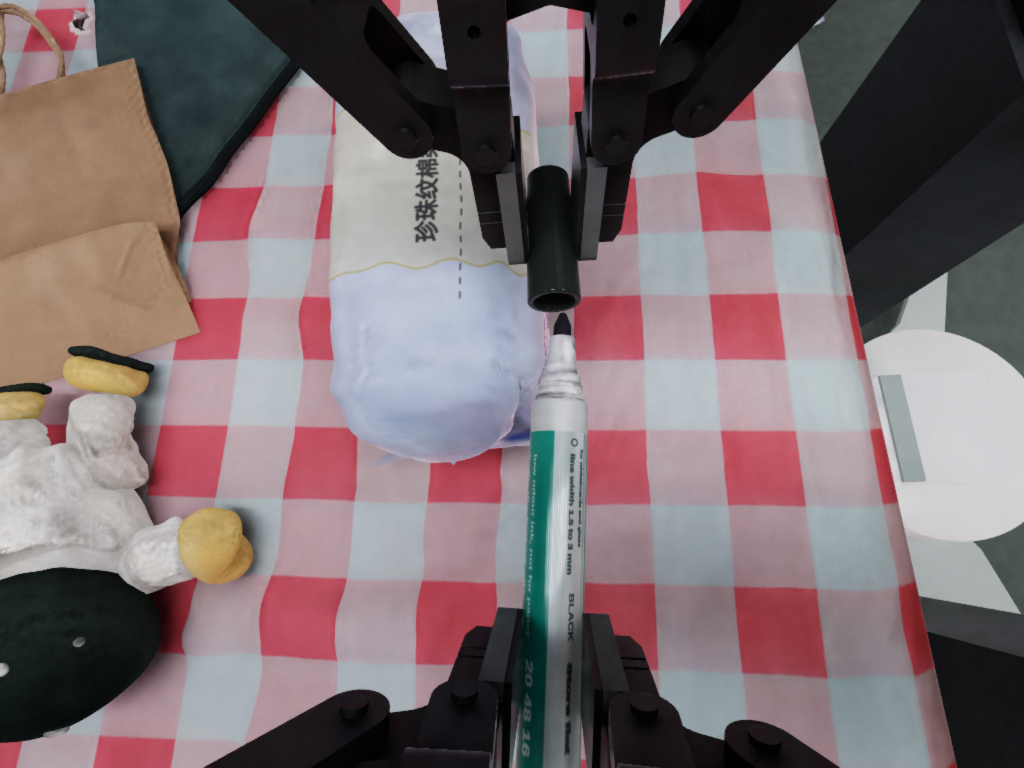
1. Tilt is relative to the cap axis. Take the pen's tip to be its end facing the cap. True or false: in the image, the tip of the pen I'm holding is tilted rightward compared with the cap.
True
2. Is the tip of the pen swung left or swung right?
It's swung right.
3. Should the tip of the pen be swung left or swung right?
It should be swung left.
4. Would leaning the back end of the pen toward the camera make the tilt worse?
No
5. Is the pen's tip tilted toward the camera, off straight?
Yes.
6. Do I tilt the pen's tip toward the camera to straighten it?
No.
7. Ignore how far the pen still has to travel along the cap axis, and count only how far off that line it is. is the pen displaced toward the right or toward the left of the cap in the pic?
toward the right
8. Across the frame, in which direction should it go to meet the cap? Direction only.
left
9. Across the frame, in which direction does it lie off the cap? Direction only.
right
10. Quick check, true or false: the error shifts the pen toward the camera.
True
